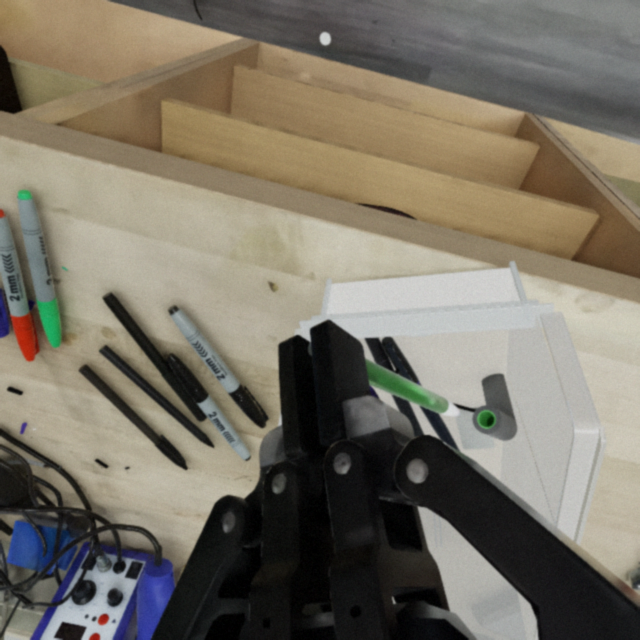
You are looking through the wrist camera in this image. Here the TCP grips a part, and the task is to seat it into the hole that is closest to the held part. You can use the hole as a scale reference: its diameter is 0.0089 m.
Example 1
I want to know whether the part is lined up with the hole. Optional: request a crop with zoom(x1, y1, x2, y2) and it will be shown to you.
zoom(440, 370, 540, 470)
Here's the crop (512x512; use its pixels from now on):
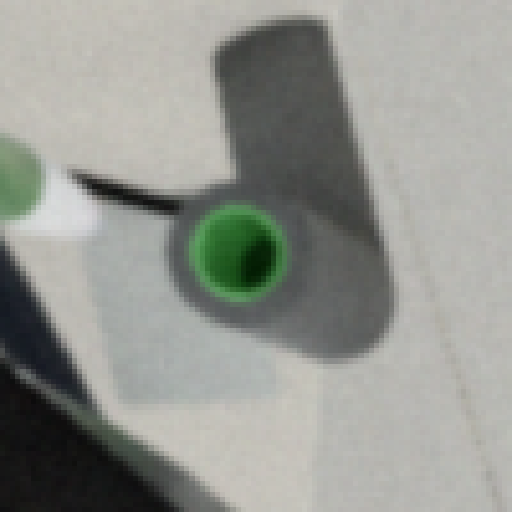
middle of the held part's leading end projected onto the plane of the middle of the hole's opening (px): [147, 245]
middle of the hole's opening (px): [238, 252]
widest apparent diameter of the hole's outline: 81 px
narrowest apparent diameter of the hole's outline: 77 px
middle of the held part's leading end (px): [100, 224]
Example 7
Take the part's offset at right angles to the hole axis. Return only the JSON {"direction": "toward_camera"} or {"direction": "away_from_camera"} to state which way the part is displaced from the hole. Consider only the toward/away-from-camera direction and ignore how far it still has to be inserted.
{"direction": "away_from_camera"}
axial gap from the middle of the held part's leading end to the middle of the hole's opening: 17 mm
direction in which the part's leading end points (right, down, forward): [0.55, 0.30, 0.78]
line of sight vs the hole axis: 17 degrees
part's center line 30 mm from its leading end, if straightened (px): [2, 182]
